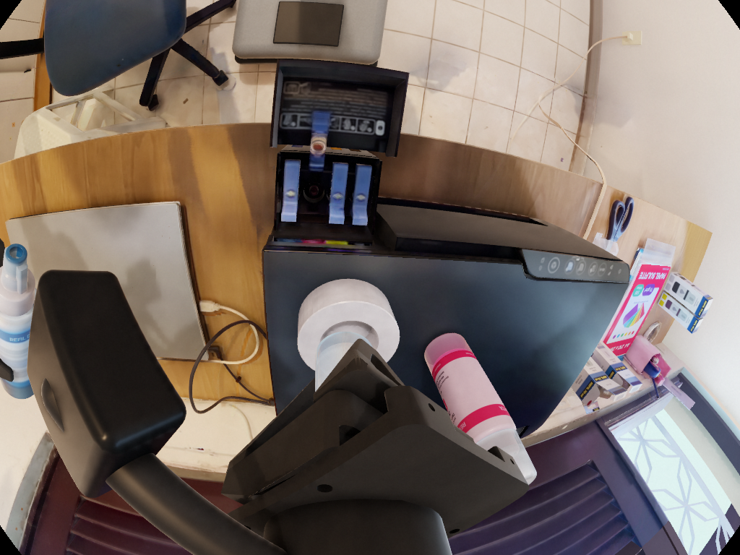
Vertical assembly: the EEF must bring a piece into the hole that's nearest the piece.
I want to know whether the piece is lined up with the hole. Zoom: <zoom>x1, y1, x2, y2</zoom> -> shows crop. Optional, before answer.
<zoom>290, 290, 410, 410</zoom>
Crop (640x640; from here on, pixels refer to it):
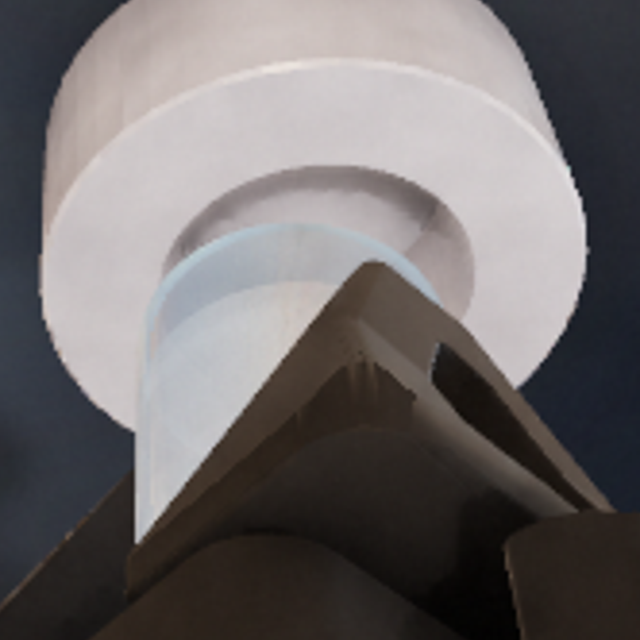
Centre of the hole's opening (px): (318,291)
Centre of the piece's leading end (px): (294,354)
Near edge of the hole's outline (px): (299,166)
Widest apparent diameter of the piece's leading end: 313 px
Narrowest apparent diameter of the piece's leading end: 255 px
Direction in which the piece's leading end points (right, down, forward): [-0.11, -0.34, 0.94]
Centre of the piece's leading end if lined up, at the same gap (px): (333,374)
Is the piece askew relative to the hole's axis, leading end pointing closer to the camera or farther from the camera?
Farther
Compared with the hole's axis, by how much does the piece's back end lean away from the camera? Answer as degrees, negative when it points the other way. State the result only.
-10
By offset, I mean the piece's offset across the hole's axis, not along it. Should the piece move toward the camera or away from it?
away
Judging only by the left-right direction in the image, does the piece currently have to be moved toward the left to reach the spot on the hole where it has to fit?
No
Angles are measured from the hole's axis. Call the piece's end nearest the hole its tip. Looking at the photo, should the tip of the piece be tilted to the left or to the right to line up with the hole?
To the left.
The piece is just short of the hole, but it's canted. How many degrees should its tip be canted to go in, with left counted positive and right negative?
+3°
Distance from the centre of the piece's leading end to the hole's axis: 6 mm
